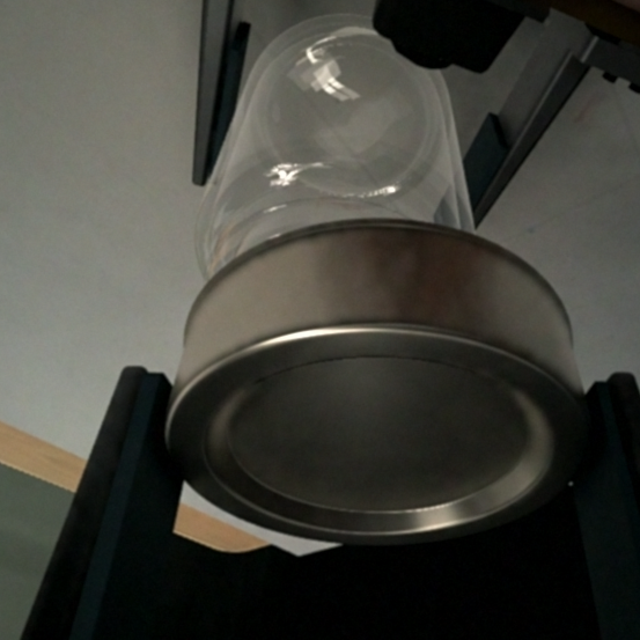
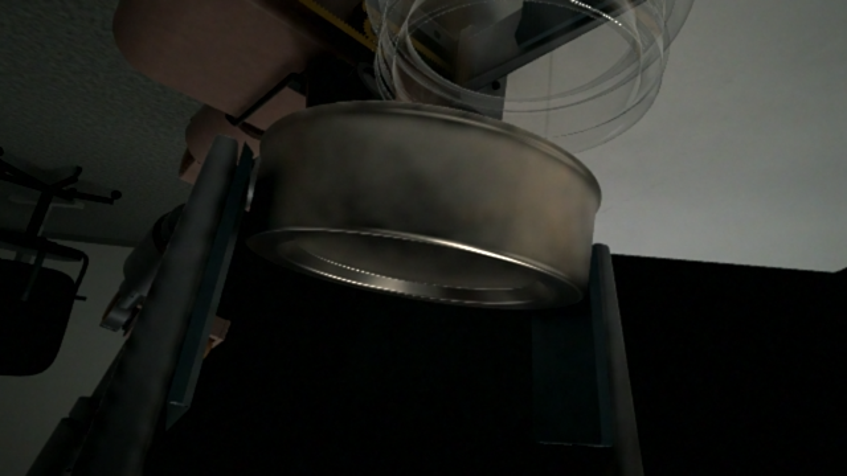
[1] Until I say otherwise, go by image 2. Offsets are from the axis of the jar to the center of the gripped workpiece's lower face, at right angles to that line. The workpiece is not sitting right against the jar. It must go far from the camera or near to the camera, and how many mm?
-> Near to the camera, by 6.7 mm.
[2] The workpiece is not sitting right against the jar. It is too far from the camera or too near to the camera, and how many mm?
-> Too far from the camera, by 6.7 mm.
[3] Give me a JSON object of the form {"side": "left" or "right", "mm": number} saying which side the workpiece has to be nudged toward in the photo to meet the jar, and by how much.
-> {"side": "right", "mm": 15.1}
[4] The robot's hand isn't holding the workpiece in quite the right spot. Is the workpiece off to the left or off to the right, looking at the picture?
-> It's off to the left.
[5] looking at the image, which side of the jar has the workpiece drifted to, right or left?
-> left
